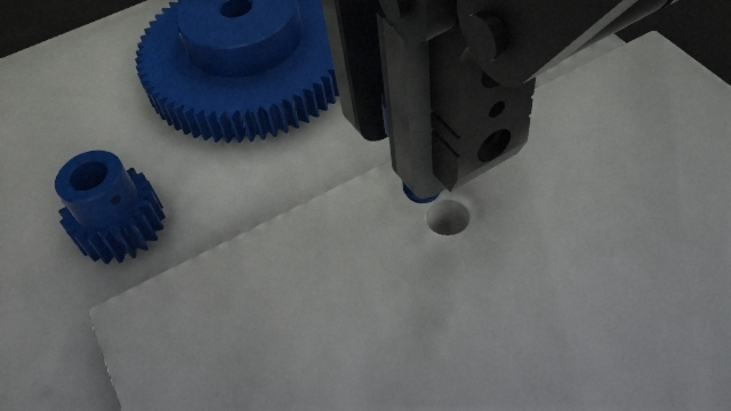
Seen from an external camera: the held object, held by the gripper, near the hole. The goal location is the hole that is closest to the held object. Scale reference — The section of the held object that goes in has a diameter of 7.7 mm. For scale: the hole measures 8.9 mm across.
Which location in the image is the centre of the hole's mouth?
(447, 216)
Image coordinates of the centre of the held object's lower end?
(422, 188)
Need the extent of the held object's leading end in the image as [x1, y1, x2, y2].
[403, 173, 441, 203]
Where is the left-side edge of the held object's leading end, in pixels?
(402, 189)
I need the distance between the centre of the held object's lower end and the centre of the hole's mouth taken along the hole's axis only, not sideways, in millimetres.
7.9
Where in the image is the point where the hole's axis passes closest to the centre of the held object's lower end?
(447, 193)
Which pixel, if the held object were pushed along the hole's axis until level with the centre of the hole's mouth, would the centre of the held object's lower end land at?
(423, 211)
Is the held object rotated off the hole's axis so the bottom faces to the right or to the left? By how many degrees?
1 deg right
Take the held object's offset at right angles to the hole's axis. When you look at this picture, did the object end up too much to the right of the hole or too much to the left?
left
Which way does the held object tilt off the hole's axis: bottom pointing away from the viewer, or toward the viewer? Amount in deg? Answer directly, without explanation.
0 deg
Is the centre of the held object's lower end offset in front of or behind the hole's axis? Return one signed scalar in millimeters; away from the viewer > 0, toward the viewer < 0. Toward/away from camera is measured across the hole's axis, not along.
1.5
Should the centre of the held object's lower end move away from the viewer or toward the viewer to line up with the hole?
Toward
